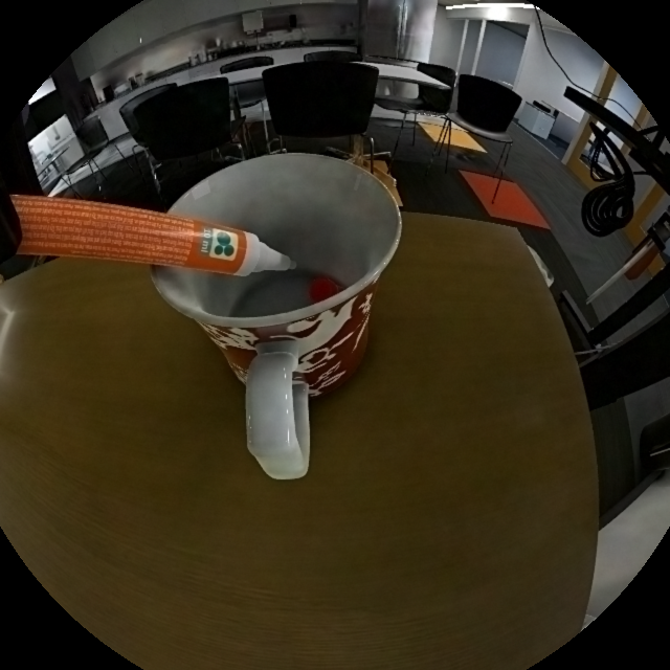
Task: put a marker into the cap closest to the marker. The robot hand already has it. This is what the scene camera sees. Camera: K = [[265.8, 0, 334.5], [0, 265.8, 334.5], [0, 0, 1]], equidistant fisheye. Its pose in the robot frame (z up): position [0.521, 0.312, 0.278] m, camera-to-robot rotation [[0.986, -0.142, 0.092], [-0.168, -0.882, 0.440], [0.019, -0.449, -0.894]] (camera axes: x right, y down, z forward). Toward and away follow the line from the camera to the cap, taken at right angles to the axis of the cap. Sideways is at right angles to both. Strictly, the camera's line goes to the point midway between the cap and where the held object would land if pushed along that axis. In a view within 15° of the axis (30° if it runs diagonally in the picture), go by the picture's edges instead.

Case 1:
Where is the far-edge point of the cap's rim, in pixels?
(311, 287)
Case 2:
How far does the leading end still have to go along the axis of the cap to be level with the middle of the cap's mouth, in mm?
29.6 mm
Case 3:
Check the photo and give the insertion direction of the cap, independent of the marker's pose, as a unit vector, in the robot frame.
[0.61, 0.23, -0.76]
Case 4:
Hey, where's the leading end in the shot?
(294, 265)
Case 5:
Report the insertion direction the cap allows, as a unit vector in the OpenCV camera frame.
[0.55, 0.06, 0.84]
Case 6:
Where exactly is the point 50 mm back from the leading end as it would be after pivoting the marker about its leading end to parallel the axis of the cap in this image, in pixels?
(192, 229)
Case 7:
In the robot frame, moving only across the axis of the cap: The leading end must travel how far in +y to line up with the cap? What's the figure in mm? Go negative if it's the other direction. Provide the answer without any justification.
-1.8
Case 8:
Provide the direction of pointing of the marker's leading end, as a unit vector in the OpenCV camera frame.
[0.62, -0.01, 0.78]
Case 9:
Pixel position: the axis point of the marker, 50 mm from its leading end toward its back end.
(185, 243)
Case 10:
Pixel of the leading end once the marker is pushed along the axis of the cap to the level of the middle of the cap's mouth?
(332, 280)
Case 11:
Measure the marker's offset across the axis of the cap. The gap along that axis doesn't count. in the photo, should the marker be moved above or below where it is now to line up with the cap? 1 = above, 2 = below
2
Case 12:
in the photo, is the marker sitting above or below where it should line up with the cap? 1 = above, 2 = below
1
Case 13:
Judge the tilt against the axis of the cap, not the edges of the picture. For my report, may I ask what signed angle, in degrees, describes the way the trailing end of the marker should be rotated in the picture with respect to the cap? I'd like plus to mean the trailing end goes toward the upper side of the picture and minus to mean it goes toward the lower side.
+5.4°
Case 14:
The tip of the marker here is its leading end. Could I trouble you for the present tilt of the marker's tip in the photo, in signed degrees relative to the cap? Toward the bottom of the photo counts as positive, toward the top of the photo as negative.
-5.4°
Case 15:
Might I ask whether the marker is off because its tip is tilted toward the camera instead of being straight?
Yes
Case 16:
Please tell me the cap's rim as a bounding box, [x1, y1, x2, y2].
[311, 279, 330, 302]
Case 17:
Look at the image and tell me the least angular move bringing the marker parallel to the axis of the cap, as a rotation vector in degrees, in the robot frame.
[-2, 6, 0]
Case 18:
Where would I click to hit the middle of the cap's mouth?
(320, 290)
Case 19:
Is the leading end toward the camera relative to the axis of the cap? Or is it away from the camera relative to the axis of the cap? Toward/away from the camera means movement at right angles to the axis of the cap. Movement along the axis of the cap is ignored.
toward
